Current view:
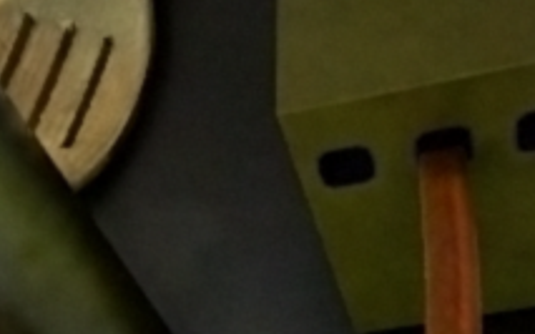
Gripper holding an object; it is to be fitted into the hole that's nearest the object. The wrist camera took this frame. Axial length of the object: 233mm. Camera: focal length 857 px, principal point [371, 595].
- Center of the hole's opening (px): [443, 148]
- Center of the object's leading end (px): [442, 160]
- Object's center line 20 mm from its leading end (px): [446, 230]
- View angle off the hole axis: 43.0°
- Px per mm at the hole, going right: 5.2
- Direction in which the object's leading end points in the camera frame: [0.00, -0.89, 0.46]
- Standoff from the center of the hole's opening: 0.6 mm
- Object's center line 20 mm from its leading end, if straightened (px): [448, 241]
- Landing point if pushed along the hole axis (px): [442, 157]
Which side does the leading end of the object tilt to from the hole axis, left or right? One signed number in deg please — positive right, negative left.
0.6
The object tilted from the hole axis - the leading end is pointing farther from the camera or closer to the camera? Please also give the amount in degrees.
7.5° farther
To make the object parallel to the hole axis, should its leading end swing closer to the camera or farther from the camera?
Closer
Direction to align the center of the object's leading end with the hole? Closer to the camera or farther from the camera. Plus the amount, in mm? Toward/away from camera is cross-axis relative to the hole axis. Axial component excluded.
2.1 mm closer
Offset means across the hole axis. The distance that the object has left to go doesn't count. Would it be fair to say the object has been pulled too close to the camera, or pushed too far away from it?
pushed
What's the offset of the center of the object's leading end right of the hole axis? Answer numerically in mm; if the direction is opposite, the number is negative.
-0.3
